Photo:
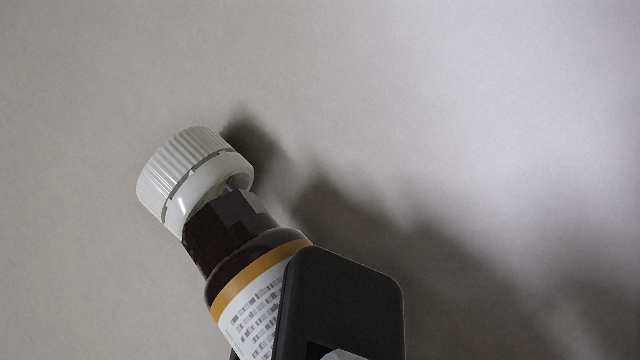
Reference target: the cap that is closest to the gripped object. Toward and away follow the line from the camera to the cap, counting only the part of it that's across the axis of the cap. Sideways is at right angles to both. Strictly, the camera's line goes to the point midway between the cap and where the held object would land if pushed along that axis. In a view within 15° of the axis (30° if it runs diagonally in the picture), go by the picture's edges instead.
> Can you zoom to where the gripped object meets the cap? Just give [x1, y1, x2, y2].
[100, 100, 360, 360]
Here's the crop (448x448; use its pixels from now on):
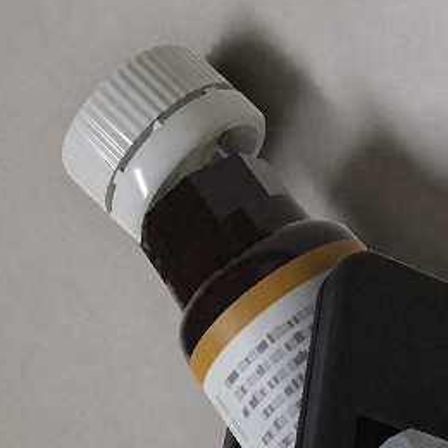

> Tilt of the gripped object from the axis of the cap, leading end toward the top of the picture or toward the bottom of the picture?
Up

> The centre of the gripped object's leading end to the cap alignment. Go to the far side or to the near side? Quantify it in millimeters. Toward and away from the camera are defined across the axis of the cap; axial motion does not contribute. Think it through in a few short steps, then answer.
Leading end at (203, 202), cap at (205, 180)
Gap along the axis ≈ 4.4 mm
Pushed straight in, it lands at (177, 178)
Its miss has a component of 21.0 px to the near side
Scale that way ≈ 2.88 px/mm
Offset = 21.0 / 2.88 = 7.3 mm
Answer: 7.3 mm to the far side

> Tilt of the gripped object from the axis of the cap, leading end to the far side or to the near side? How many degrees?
5° to the far side

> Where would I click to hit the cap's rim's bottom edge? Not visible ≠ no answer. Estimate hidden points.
(153, 234)

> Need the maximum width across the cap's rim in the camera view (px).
147

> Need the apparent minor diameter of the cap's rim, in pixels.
50

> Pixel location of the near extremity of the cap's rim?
(185, 161)

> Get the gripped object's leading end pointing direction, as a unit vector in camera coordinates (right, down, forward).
[-0.59, -0.72, 0.36]

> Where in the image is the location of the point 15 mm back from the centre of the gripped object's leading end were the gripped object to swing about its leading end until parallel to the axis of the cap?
(291, 285)

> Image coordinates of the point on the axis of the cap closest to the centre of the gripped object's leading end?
(229, 203)

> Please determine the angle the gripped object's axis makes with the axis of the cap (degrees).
11
